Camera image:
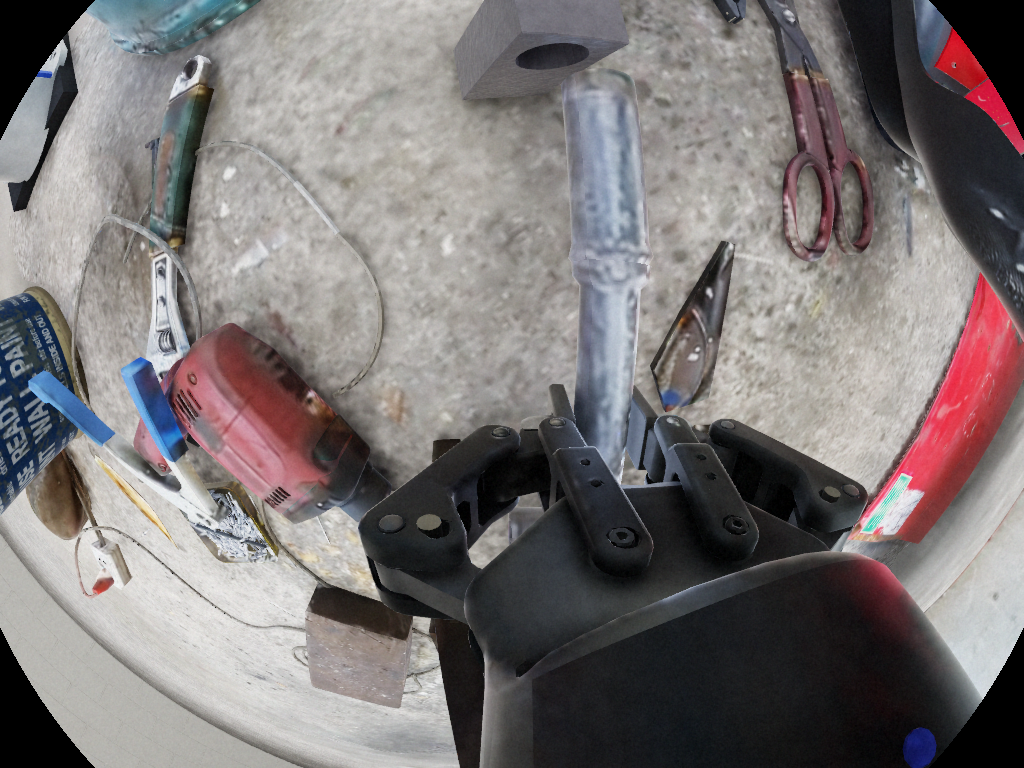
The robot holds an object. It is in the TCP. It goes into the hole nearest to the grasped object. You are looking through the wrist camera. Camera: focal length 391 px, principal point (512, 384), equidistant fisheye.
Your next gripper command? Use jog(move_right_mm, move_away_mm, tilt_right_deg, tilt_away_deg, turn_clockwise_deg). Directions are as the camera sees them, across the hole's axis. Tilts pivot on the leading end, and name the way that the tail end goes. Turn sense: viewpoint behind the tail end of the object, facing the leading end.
jog(-15.6, 0.4, 4, 13, 0)
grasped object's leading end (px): (597, 86)
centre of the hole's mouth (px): (552, 57)
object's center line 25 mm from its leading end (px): (603, 139)
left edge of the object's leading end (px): (560, 88)
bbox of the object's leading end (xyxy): [560, 68, 634, 101]
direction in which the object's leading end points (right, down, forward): [-0.05, -0.97, -0.24]
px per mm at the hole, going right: 2.5
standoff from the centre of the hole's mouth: 1.6 cm
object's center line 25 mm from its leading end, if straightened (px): (607, 143)
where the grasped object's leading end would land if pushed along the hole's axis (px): (590, 51)
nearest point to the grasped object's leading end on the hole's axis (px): (559, 91)
